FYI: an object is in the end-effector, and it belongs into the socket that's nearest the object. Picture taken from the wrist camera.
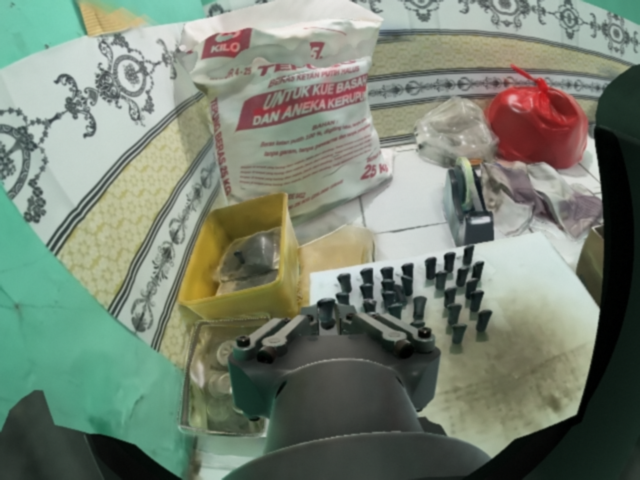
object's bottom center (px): (325, 317)
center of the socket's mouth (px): (328, 323)
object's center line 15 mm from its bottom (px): (325, 307)
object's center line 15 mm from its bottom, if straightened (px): (321, 307)

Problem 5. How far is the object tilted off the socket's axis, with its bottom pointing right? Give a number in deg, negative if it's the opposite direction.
-12

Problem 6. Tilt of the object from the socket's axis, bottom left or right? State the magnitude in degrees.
12° left

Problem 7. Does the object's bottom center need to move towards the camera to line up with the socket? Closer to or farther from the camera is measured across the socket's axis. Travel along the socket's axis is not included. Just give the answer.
no

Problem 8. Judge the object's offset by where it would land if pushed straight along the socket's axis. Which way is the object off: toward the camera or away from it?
Toward the camera, 7 mm.
